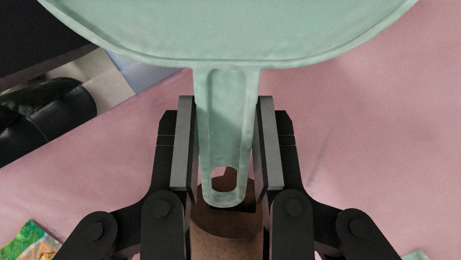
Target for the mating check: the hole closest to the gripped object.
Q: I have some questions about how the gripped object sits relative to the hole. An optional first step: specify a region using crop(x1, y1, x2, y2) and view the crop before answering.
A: crop(60, 20, 300, 260)
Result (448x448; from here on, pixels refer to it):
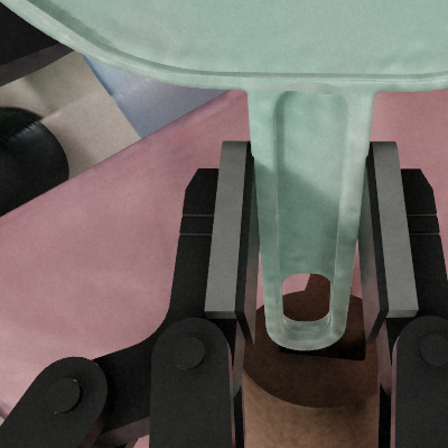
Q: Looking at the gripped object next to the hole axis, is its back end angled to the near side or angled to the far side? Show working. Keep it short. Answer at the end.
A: Leading end at (305, 340)
50 mm back along its center line: (308, 202)
If it were straight, that would be at (308, 182)
The difference has a component of 17.8 px to the near side
At about 2.03 px/mm, that's 17.8 / 2.03 = 8.8 mm
Its back end leans asin(8.8 / 50) = 10° that way, so its leading end points to the far side
=> near side
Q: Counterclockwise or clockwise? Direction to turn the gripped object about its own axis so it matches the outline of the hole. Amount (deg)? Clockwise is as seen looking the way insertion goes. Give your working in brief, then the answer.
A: Across its leading end, its midline runs from (285, 340) to (325, 340)
Matched to the hole, that would run from (285, 338) to (325, 343)
So it's rolled about 8° counterclockwise
=> 8° clockwise
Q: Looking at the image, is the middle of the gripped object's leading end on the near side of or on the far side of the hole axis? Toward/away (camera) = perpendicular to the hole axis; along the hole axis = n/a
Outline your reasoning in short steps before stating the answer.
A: Leading end at (305, 340), hole at (320, 340)
Gap along the axis ≈ 1.8 mm
Pushed straight in, it lands at (305, 345)
Its miss has a component of 5.3 px to the near side
Scale that way ≈ 2.51 px/mm
Offset = 5.3 / 2.51 = 2.1 mm
=> near side
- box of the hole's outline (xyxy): [271, 321, 366, 361]
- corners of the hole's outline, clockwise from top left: (279, 321), (366, 330), (365, 361), (271, 351)
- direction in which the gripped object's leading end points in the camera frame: [-0.03, 0.77, 0.63]
